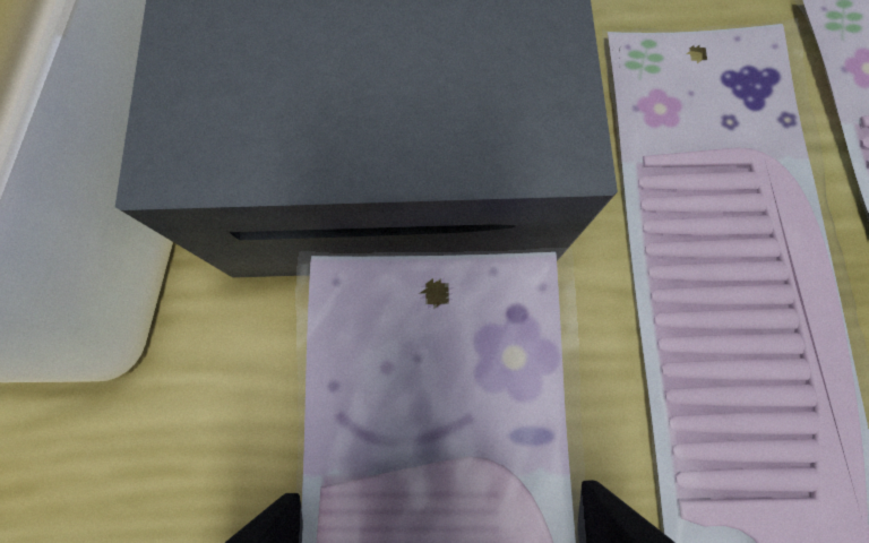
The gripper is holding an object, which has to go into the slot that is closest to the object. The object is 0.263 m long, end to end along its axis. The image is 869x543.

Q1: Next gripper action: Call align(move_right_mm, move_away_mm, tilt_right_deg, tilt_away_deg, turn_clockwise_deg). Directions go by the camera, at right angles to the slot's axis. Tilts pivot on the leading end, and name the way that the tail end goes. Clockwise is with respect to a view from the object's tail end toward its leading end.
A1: align(-14.3, -2.3, 0, -2, 0)
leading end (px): (435, 249)
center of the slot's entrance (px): (374, 232)
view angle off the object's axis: 74°
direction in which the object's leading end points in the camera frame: [-0.03, -0.97, 0.22]
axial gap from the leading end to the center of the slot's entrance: 3.6 mm
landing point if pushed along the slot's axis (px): (435, 234)
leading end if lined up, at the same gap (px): (374, 246)
